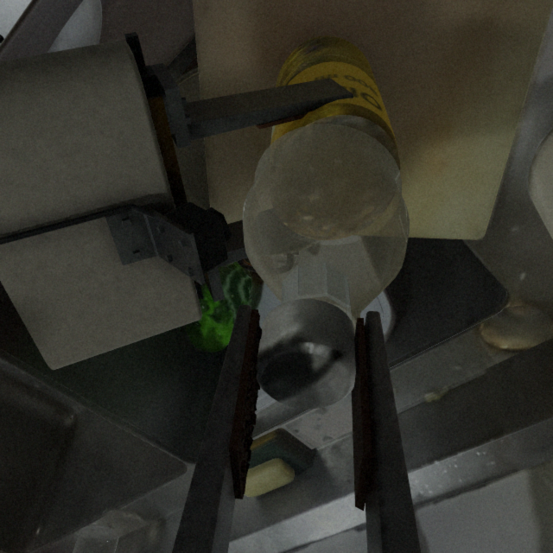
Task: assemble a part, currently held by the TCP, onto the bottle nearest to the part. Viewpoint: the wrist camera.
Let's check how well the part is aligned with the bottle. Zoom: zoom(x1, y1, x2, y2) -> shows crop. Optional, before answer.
zoom(240, 240, 410, 410)
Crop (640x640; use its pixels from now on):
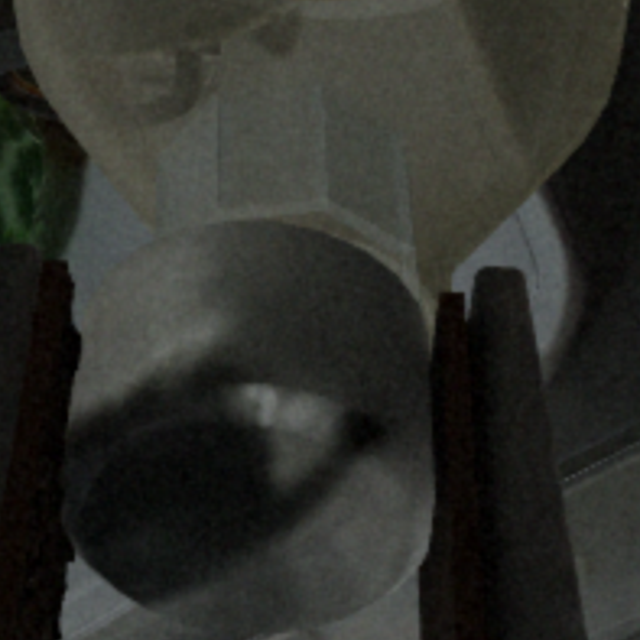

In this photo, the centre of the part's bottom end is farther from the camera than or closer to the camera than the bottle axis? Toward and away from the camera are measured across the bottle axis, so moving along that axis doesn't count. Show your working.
Leading end at (253, 349), bottle at (287, 301)
Gap along the axis ≈ 6.6 mm
Pushed straight on, it lands at (254, 295)
Its miss has a component of 5.1 px closer to the camera
Scale that way ≈ 8.11 px/mm
Offset = 5.1 / 8.11 = 0.6 mm
So: closer

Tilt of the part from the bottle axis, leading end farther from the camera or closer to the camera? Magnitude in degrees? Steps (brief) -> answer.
Leading end at (253, 349)
20 mm back along its center line: (246, 533)
If it were straight, that would be at (252, 533)
The difference has a component of 0.1 px farther from the camera
At about 8.21 px/mm, that's 0.1 / 8.21 = 0.0 mm
Its tail end leans asin(0.0 / 20) = 0° that way
So: 0°

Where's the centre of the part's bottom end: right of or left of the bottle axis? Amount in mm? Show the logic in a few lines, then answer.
Leading end at (253, 349), bottle at (287, 301)
Gap along the axis ≈ 6.6 mm
Pushed straight on, it lands at (254, 295)
Its miss has a component of 33.6 px left
Scale that way ≈ 11.34 px/mm
Offset = 33.6 / 11.34 = 3.0 mm
So: 3.0 mm left
